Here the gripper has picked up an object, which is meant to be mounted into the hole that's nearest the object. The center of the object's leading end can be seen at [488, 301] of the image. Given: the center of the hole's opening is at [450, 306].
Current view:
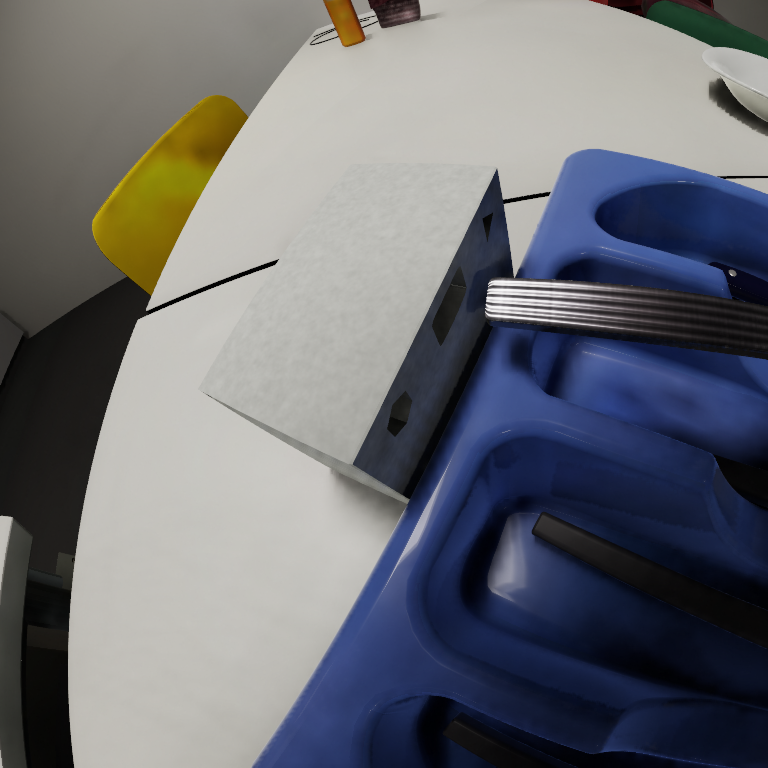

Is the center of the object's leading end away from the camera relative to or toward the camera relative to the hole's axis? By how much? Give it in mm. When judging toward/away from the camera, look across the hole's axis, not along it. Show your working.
Leading end at [488, 301], hole at [450, 306]
Gap along the axis ≈ 6.9 mm
Pushed straight in, it lands at [462, 295]
Its miss has a component of 9.3 px away from the camera
Scale that way ≈ 1.47 px/mm
Offset = 9.3 / 1.47 = 6.3 mm
Answer: Away, 6.3 mm
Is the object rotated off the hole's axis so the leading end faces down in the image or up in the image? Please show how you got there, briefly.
Leading end at [488, 301]
50 mm back along its center line: [690, 321]
If it were straight, that would be at [689, 354]
The difference has a component of 32.8 px up in the image
At about 4.38 px/mm, that's 32.8 / 4.38 = 7.5 mm
Its tail end leans asin(7.5 / 50) = 9° that way, so its leading end points down in the image
Answer: Down
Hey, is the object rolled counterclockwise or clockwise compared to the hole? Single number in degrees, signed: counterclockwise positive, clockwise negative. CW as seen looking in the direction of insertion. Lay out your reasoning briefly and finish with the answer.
Across its leading end, its midline runs from [484, 323] to [490, 280]
Matched to the hole, that would run from [484, 320] to [491, 283]
So it's rolled about 10° counterclockwise
Answer: 10
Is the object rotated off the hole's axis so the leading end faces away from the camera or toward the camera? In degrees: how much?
Toward, 4 degrees
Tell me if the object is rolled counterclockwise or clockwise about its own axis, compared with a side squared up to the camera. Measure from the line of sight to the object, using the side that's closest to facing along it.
Clockwise
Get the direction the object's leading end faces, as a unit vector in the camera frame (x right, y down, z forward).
[-0.89, -0.11, 0.43]
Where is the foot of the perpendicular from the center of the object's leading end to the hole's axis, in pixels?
[477, 311]
